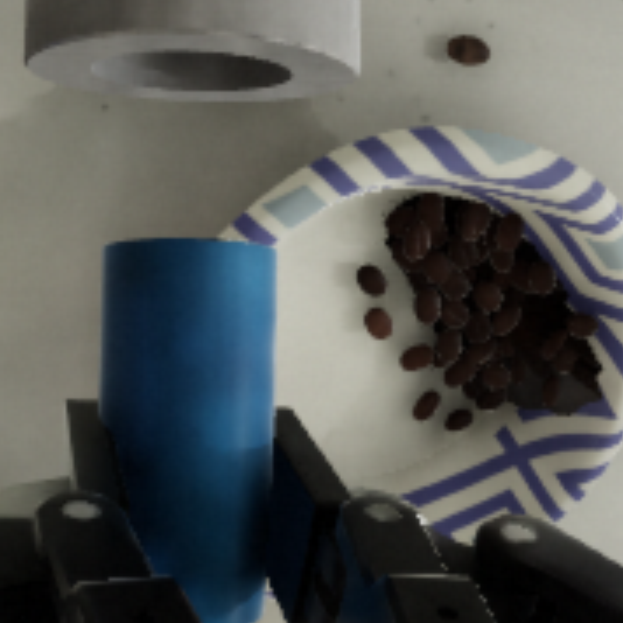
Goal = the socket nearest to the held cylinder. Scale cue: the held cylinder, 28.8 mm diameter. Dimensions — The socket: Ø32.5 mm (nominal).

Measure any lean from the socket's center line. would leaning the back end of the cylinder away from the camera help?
yes
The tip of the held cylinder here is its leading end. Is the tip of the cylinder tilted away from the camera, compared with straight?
Yes
